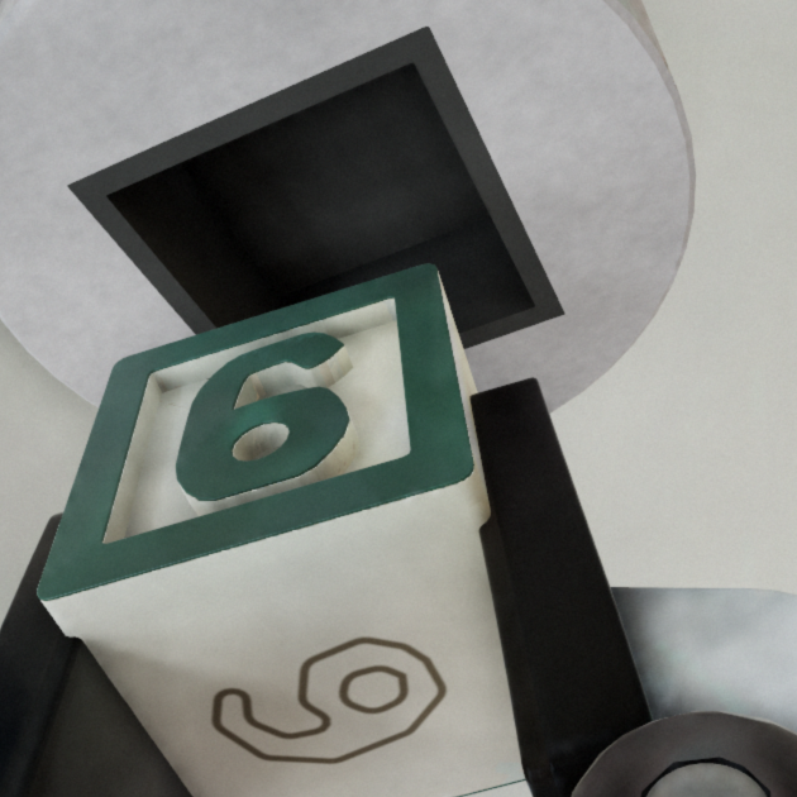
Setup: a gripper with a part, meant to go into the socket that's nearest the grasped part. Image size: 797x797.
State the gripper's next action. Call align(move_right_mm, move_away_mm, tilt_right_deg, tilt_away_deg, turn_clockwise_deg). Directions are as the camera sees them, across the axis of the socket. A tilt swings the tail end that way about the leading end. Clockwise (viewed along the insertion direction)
align(0.6, -4.5, 0, 15, -8)
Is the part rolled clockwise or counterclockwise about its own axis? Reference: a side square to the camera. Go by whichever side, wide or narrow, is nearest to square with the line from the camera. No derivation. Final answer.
counterclockwise
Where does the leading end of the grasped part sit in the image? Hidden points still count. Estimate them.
(329, 443)
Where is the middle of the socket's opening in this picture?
(334, 254)
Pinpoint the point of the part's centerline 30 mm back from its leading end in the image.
(331, 693)
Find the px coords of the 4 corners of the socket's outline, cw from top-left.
(103, 195), (413, 61), (536, 306), (275, 398)
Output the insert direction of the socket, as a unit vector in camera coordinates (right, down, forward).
[-0.06, -0.74, 0.67]
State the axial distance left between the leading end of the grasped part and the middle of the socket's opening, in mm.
21.8 mm
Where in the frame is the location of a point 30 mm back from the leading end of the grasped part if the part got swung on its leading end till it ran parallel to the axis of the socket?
(329, 753)
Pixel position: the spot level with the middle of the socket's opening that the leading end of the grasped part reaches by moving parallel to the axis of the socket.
(329, 286)
